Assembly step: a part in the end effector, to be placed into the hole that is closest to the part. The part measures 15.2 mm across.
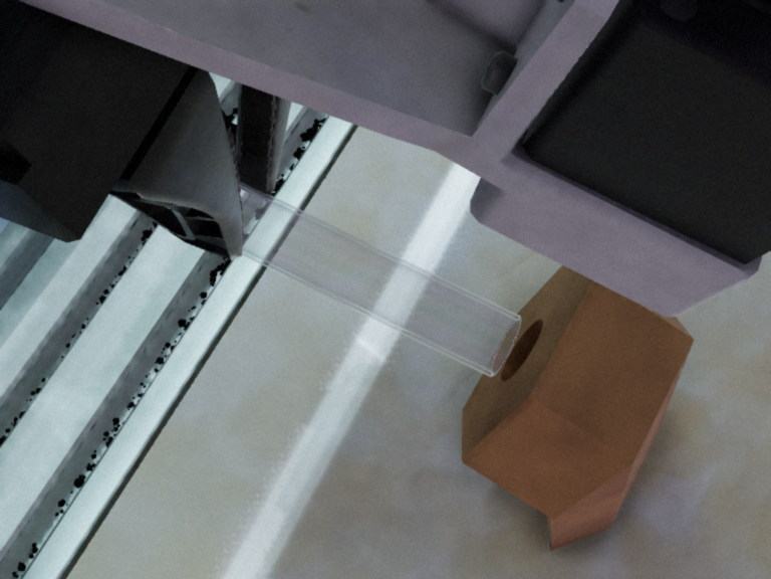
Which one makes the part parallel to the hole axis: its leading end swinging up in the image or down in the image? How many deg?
Down, 7°
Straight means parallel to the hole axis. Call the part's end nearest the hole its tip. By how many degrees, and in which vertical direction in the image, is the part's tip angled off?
7° up
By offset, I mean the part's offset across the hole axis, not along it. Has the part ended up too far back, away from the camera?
Yes
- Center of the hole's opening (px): (521, 350)
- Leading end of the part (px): (505, 346)
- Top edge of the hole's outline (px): (541, 319)
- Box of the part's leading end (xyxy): [490, 316, 521, 377]
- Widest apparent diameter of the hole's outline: 73 px
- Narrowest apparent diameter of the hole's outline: 17 px
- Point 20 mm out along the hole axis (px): (445, 301)
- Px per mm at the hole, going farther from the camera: 1.0
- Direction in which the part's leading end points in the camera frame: [0.90, 0.44, 0.03]
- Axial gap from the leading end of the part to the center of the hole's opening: 2.9 mm
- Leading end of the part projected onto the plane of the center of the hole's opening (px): (516, 353)
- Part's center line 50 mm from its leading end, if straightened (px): (316, 226)
